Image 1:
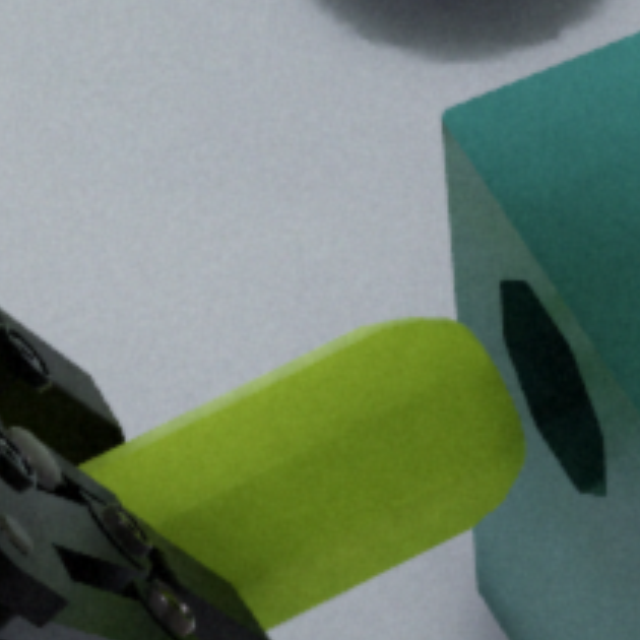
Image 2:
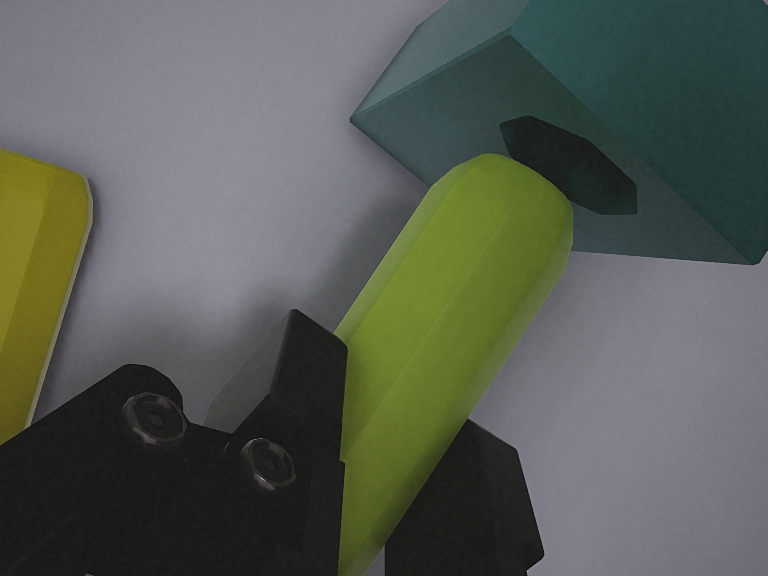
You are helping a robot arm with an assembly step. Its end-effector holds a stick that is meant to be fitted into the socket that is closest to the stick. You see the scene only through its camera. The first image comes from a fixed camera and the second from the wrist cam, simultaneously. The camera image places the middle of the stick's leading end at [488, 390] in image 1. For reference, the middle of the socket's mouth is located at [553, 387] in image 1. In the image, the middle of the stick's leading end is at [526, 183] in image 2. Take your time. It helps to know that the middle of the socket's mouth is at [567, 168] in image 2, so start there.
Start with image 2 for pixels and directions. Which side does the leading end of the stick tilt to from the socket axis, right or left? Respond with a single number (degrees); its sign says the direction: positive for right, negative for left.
-1
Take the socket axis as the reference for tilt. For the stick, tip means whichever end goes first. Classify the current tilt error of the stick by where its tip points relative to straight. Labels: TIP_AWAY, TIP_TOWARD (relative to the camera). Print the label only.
TIP_TOWARD
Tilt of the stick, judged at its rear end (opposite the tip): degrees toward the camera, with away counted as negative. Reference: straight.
-4°
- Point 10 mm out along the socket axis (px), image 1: [447, 431]
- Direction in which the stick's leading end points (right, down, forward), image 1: [0.87, -0.44, 0.22]
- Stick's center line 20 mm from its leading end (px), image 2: [440, 313]
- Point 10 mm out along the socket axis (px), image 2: [523, 231]
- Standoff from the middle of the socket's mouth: 4.6 mm
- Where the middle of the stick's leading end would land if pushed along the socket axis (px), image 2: [546, 154]
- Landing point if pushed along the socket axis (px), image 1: [537, 370]
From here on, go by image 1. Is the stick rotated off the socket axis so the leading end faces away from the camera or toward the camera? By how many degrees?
1 degree toward
